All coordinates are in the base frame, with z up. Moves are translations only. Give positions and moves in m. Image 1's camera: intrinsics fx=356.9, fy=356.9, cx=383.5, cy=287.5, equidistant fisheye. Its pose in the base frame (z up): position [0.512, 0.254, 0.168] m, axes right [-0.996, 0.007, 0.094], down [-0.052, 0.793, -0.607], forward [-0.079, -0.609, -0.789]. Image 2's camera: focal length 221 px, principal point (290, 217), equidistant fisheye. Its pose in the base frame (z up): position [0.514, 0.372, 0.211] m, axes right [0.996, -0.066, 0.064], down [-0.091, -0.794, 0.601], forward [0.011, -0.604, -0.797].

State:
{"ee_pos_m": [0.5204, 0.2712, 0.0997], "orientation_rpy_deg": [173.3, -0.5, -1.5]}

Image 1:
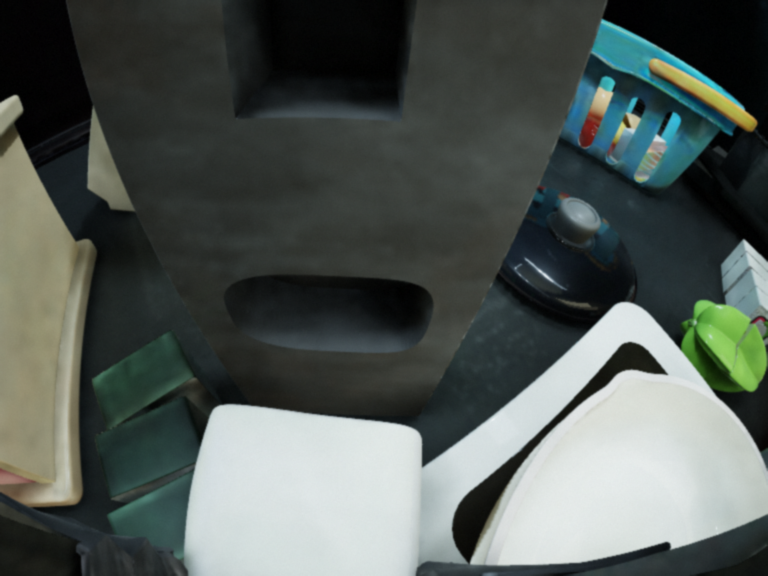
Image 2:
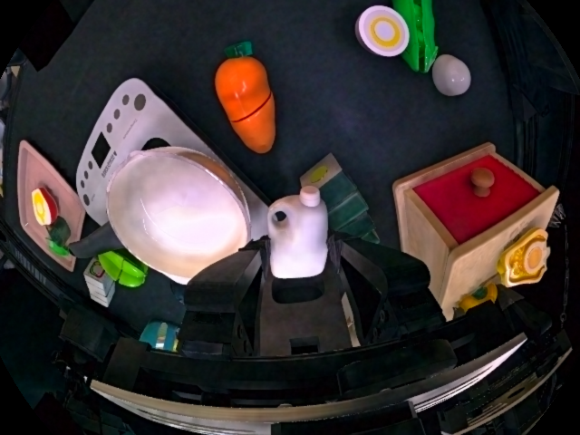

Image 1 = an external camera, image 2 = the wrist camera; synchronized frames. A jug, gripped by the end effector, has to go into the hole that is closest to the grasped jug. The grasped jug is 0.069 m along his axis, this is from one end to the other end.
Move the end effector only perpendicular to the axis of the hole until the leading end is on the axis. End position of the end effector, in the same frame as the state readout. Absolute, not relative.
[0.5195, 0.2712, 0.1055]
